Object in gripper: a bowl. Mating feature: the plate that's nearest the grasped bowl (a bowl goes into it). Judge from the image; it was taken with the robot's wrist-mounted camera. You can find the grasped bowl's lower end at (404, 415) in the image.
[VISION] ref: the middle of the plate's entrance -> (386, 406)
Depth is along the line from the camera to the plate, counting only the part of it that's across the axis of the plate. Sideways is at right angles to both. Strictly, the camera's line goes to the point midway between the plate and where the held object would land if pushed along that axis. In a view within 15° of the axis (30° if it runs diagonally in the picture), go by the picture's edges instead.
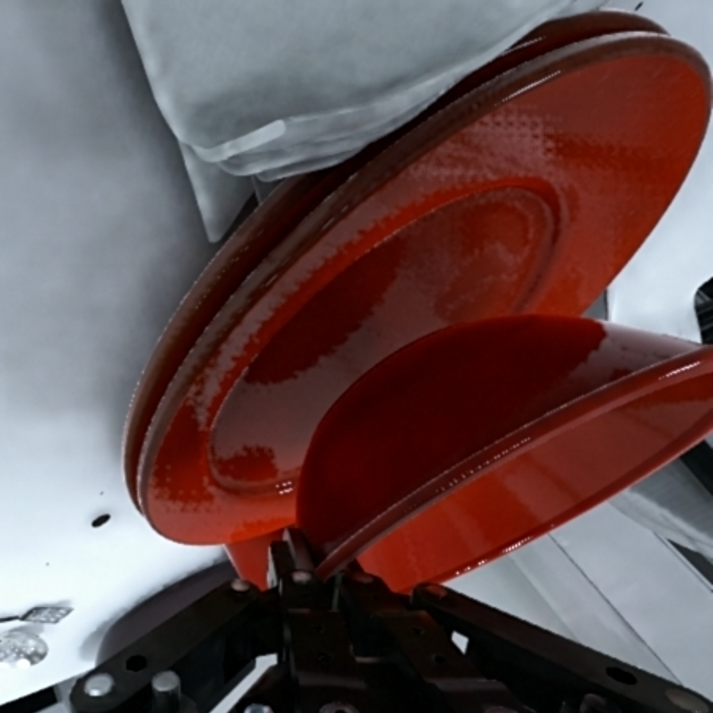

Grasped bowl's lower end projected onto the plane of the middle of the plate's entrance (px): (384, 391)

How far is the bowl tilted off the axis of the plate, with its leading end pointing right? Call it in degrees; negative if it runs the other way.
1
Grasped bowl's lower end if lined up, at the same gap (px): (404, 428)

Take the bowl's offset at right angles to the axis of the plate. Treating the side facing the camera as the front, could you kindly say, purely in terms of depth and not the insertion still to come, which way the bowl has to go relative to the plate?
Toward the back
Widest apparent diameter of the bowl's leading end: 242 px
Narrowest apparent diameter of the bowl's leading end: 99 px
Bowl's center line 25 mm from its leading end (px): (437, 457)

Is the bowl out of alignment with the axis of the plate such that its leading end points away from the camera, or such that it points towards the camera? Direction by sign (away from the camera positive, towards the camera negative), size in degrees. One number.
9

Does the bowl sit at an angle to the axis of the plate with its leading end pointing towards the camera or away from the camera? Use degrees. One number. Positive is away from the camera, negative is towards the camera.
9
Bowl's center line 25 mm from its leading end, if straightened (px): (440, 458)
